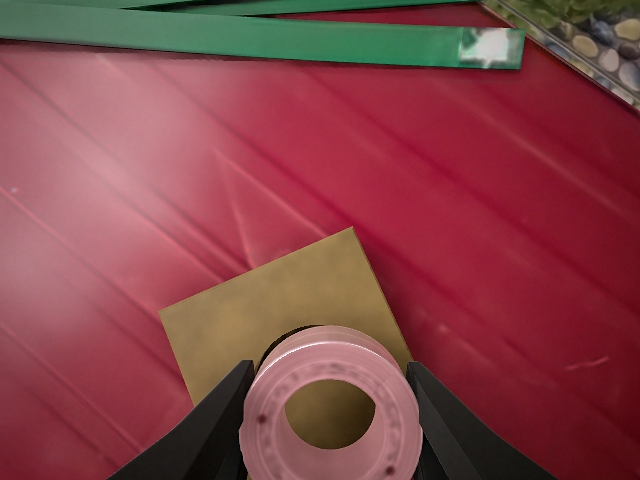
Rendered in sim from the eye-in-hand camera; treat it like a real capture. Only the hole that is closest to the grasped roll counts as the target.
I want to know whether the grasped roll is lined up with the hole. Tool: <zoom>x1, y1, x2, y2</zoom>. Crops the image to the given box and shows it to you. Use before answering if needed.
<zoom>220, 220, 480, 480</zoom>
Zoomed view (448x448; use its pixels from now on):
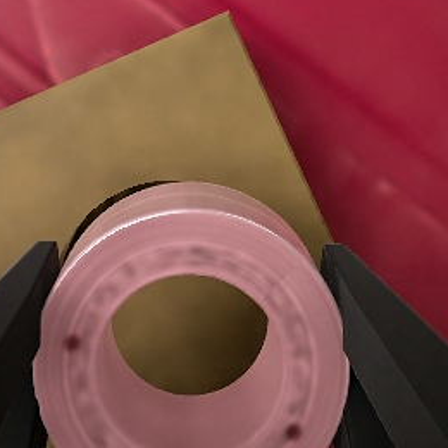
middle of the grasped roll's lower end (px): (189, 315)
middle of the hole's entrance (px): (169, 302)
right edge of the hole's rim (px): (289, 302)
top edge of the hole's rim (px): (169, 180)
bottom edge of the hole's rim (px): (169, 429)
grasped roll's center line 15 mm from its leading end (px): (190, 362)
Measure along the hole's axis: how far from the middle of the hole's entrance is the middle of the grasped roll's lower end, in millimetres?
Can't tell exactly from nearly end-on: probably 14 to 29 mm. A look from the side would help.
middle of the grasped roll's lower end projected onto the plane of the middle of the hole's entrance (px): (187, 289)
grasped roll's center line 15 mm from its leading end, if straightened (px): (192, 347)
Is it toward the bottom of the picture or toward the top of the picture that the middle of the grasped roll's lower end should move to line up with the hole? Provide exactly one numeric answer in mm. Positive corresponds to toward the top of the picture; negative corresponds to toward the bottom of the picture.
-2.2
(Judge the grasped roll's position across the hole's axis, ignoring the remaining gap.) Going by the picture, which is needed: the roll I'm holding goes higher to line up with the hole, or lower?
lower
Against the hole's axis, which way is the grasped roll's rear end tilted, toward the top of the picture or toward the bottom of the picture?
down
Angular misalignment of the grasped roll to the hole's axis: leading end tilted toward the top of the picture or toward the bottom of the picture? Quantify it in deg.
up, 7.7°
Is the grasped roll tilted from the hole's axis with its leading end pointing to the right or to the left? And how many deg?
right, 0.9°
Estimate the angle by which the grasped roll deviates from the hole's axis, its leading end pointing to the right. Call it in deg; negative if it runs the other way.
0.9
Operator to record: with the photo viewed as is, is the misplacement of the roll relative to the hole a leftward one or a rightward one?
Rightward
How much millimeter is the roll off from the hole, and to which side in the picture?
3.1 mm to the right
